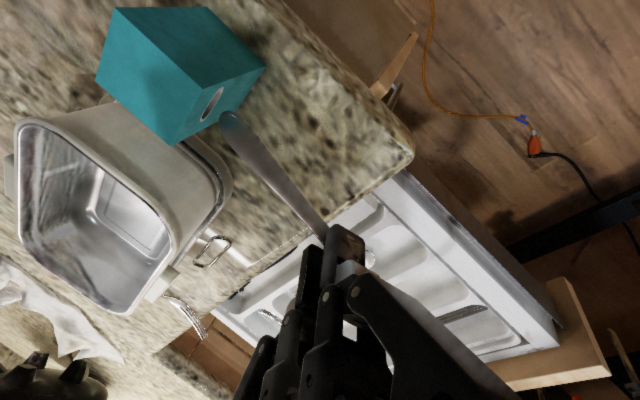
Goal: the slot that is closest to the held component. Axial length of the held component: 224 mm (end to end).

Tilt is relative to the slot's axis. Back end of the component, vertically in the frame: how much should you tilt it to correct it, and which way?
6.8°, up
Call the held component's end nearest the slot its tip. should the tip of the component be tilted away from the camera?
no
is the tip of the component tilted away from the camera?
yes
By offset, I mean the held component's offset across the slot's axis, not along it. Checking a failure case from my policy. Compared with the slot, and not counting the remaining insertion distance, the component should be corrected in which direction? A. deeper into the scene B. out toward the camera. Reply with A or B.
B
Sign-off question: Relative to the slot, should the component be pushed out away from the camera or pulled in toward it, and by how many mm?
In toward the camera, 7.8 mm
